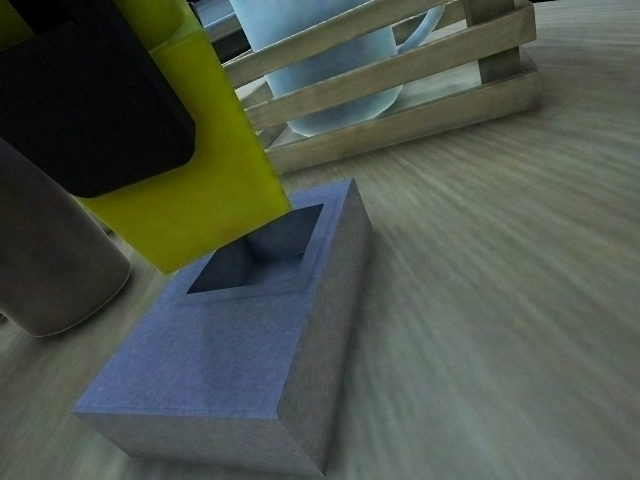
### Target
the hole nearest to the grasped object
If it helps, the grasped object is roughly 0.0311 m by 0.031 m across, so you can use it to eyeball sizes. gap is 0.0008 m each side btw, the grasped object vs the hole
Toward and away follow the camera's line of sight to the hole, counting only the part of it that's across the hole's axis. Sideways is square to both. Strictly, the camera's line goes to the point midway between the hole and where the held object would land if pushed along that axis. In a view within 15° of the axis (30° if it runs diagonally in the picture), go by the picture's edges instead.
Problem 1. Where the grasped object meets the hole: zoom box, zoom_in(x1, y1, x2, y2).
zoom_in(60, 90, 350, 380)
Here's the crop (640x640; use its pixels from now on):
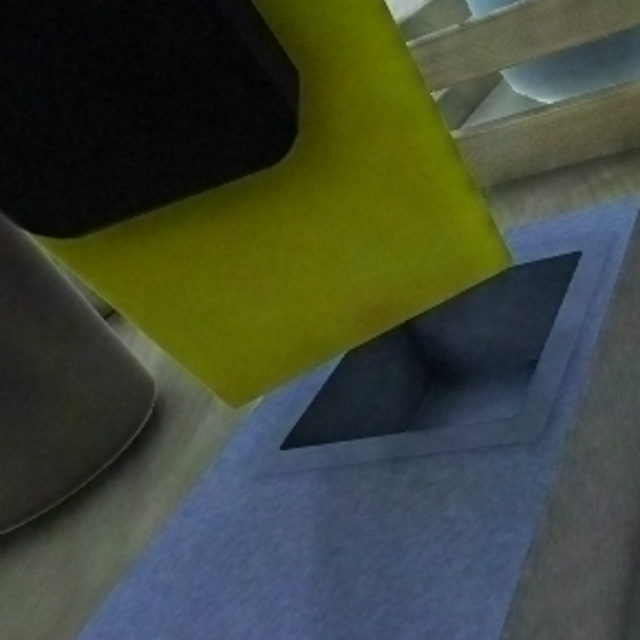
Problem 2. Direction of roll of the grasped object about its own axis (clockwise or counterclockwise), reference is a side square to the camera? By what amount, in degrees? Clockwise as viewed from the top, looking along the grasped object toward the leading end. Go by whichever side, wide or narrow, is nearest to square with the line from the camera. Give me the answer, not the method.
clockwise, 10.8 degrees
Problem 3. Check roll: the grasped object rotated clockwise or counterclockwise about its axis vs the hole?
counterclockwise
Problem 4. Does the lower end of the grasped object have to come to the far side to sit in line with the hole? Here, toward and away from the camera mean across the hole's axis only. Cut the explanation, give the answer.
yes
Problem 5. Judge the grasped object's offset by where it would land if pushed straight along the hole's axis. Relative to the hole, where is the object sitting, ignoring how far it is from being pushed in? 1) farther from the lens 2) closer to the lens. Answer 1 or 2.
2
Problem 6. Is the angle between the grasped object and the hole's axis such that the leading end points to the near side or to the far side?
far side
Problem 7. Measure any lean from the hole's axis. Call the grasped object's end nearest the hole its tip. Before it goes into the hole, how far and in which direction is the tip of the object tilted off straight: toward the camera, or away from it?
19.0° away from the camera
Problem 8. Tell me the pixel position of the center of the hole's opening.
(439, 344)
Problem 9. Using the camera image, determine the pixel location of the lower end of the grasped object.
(342, 242)
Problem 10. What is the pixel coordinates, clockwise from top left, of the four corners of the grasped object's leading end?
(202, 225), (431, 110), (516, 263), (229, 412)
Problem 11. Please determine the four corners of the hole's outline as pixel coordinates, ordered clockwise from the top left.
(386, 294), (583, 249), (516, 416), (276, 451)
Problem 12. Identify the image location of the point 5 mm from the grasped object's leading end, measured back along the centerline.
(319, 210)
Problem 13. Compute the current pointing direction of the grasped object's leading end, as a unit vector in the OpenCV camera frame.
[0.27, 0.59, 0.76]
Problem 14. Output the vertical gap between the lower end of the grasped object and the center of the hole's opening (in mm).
18.7 mm
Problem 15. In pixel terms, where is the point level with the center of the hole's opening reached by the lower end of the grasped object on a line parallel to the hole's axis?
(422, 371)
